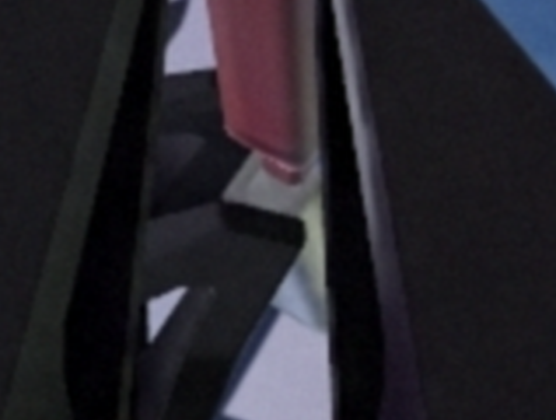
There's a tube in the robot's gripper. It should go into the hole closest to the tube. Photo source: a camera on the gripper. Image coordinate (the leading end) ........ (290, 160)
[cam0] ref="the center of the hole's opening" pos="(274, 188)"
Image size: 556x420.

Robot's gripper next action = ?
Swing the tube's back end 7° left, pivoting on its leading end. Shift the tube 3.4 mm left and 5.4 mm farther from the camera. Then slide it straight in.
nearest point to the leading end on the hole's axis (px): (251, 135)
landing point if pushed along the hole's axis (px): (310, 212)
